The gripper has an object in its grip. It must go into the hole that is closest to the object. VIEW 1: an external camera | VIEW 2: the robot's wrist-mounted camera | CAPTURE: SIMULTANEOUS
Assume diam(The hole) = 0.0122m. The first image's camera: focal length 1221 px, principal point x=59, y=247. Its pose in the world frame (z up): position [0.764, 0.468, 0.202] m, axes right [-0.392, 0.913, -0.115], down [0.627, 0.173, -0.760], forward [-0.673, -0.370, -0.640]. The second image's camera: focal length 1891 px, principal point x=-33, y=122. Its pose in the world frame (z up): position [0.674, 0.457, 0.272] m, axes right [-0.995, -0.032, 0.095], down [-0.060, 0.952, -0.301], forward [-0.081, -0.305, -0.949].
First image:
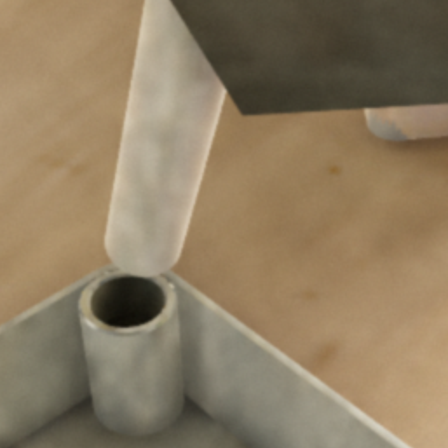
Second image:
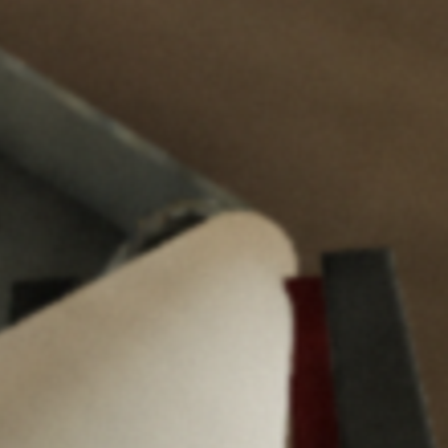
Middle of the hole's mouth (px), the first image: x=127, y=299
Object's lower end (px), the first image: x=142, y=244
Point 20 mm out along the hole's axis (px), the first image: x=116, y=204
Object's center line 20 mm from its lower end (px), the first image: x=158, y=175
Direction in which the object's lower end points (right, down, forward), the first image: [-0.05, 0.49, 0.87]
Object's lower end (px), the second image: x=239, y=267
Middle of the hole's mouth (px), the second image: x=195, y=265
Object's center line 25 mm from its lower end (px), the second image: x=230, y=281
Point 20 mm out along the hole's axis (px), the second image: x=236, y=220
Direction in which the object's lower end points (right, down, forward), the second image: [0.17, 0.02, 0.98]
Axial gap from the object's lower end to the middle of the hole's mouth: 10.4 mm
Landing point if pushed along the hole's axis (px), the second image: x=218, y=288
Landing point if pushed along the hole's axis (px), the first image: x=147, y=292
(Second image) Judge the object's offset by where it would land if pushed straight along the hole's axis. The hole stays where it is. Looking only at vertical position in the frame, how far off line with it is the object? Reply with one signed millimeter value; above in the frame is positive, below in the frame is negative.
-2.6 mm
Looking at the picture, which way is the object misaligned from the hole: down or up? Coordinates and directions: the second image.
Down
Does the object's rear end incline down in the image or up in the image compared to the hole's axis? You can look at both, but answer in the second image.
Down
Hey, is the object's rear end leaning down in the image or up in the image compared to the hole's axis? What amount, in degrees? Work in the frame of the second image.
15.9° down
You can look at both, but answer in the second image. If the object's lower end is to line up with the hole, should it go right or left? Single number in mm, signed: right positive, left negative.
-2.5
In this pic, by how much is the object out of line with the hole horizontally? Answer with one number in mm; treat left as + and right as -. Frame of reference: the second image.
-2.5 mm
